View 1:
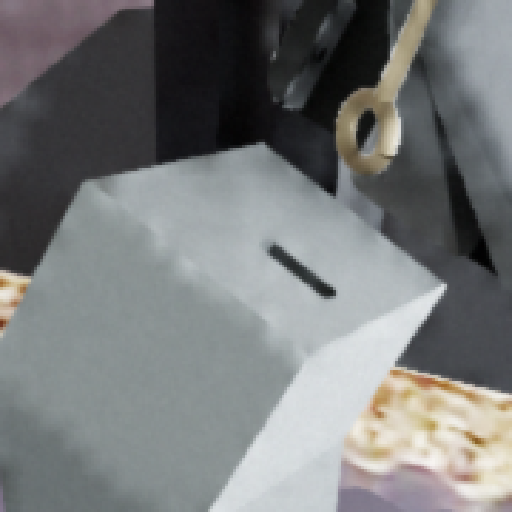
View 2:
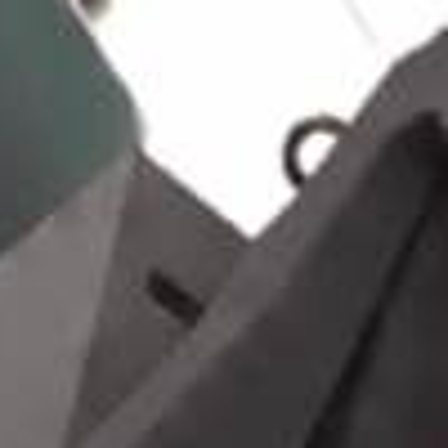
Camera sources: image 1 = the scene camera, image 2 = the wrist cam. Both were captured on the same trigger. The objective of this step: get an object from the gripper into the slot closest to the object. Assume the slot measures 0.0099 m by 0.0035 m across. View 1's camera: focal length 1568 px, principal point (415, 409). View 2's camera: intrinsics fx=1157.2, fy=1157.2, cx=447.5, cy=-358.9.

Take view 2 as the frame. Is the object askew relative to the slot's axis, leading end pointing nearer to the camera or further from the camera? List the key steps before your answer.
Leading end at (288, 183)
10 mm back along its center line: (367, 119)
If it were straight, that would be at (363, 122)
The difference has a component of 5.8 px further from the camera
At about 4.4 px/mm, that's 5.8 / 4.4 = 1.3 mm
Its tail end leans asin(1.3 / 10) = 7° that way, so its leading end points nearer to the camera
Final answer: Nearer
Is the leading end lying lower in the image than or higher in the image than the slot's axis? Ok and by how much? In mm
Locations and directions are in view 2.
2.8 mm higher
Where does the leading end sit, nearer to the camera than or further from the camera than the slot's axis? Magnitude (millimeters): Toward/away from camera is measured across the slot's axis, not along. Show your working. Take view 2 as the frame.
View 2: leading end at (288, 183), slot at (185, 306)
View 1: leading end at (350, 168), slot at (296, 268)
Let g be the gap along the axis, d the offset away from view 2's camera, and s the offset downward in view 2
s ≈ -2.8 mm
In view 2 it looks 13.3 mm out along the axis: 0.82 g + 0.57 d + 0.01 s = 13.3
In view 1 it looks 11.0 mm out along the axis: 0.92 g - 0.26 d + 0.28 s = 11.0
Solving: g = 13.8 mm, d = 3.5 mm
Final answer: 3.5 mm further
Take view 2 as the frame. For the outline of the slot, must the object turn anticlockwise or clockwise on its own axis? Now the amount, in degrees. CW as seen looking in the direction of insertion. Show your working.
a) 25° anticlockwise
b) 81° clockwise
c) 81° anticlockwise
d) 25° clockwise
Across its leading end, its midline runs from (269, 156) to (307, 211)
Matched to the slot, that would run from (267, 163) to (308, 203)
So it's rolled about 25° clockwise
Final answer: a
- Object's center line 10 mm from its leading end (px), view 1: (392, 79)
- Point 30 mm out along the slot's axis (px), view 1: (448, 21)
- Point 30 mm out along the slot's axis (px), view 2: (417, 117)
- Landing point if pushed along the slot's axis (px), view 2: (187, 266)
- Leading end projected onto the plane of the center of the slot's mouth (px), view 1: (281, 279)
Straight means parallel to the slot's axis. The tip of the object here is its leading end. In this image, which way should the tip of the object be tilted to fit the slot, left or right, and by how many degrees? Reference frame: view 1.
Left, 6 degrees
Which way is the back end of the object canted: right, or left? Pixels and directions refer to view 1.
It's canted left.
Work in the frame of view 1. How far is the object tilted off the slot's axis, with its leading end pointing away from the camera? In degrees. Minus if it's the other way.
5
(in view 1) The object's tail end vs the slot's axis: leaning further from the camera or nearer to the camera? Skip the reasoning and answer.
Nearer
